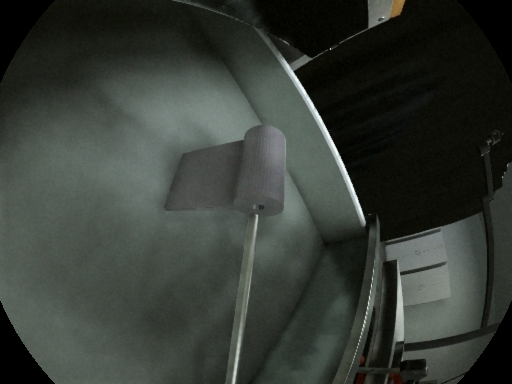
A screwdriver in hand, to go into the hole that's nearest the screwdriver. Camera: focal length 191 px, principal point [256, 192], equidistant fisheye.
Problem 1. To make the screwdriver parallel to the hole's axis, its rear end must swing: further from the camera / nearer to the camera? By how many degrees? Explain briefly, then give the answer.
If it were straight, the screwdriver would be seen about 68° from end-on
It's seen about 68° from end-on
Its rear end leans 68 - 68 = 0°
Answer: 0°
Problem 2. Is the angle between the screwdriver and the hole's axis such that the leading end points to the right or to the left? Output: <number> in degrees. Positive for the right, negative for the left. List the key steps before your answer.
Leading end at [254, 214]
50 mm back along its center line: [238, 333]
If it were straight, that would be at [241, 334]
The difference has a component of 3.0 px to the left
At about 2.67 px/mm, that's 3.0 / 2.67 = 1.1 mm
Its rear end leans asin(1.1 / 50) = 1° that way, so its leading end points to the right
Answer: 1
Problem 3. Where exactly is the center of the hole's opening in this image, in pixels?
[258, 207]
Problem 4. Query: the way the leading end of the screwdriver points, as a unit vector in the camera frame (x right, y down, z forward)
[0.12, -0.87, 0.48]
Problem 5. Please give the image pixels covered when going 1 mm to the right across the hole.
2.3
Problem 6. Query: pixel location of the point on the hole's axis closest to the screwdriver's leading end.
[257, 213]
